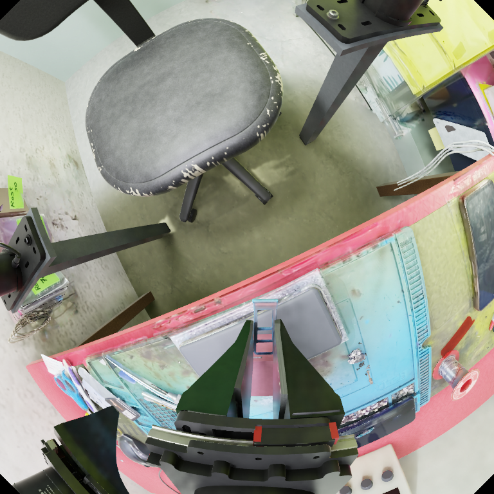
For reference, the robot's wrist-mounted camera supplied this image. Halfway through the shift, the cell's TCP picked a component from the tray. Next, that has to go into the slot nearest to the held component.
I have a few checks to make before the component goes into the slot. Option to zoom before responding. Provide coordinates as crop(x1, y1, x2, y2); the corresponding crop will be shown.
crop(200, 260, 340, 400)
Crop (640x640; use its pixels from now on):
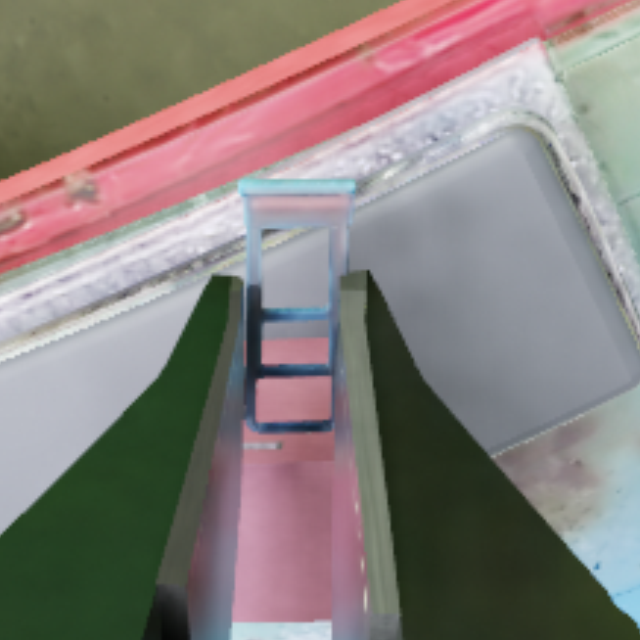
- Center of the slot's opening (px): [232, 446]
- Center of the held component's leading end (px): [292, 432]
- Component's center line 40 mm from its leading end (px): [297, 194]
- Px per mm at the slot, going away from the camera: 3.3
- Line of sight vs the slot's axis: 53 deg
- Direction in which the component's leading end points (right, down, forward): [0.01, 0.99, 0.11]

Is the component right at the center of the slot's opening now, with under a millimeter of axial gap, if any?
No
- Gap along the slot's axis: 0.0147 m
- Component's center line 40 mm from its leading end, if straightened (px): [278, 200]

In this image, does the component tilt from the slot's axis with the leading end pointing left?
Yes

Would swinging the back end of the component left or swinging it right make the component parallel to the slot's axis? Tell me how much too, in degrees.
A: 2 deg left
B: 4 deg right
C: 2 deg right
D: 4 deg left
D

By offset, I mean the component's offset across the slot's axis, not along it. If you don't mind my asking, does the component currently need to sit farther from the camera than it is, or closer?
farther

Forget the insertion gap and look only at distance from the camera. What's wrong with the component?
Too close to the camera.

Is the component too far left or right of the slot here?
right

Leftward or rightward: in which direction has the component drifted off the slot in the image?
Rightward

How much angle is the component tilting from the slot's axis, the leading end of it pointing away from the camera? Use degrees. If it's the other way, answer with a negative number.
-3

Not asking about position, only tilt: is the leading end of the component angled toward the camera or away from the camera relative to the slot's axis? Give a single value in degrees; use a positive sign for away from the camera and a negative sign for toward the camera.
-3
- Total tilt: 5 deg
